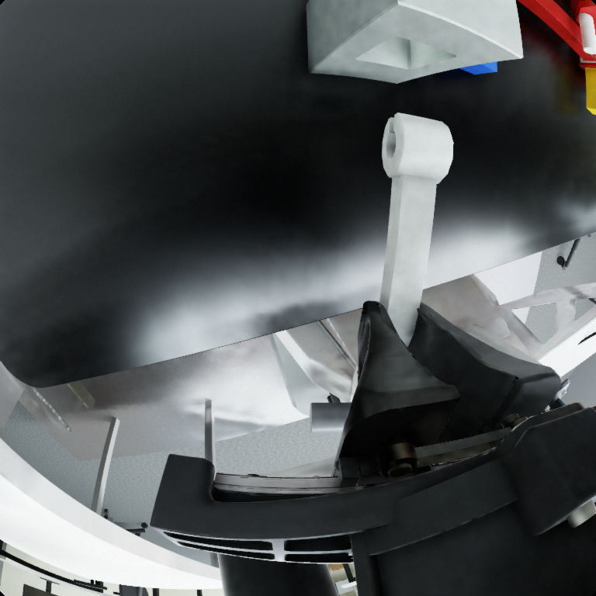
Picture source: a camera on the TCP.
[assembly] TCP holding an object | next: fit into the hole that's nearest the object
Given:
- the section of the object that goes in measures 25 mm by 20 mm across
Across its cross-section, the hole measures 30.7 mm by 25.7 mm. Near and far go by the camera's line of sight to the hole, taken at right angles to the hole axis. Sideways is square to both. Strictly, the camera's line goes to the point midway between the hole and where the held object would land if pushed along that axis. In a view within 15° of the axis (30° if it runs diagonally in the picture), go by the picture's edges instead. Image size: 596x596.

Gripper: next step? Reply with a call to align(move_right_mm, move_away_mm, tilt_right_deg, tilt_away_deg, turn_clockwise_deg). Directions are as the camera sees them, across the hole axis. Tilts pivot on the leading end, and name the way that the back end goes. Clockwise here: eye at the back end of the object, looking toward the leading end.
align(-4.2, -7.1, 0, 8, 13)
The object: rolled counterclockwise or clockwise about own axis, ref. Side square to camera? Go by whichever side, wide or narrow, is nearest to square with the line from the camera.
Clockwise
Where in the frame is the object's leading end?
(416, 119)
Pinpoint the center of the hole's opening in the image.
(403, 55)
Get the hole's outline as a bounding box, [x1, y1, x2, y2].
[354, 35, 459, 70]
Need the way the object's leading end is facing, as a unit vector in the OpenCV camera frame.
[0.03, -0.93, -0.38]
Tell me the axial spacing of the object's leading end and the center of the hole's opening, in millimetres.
24.0 mm
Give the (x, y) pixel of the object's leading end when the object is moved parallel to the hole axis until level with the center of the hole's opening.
(415, 61)
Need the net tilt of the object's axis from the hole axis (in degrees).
8°
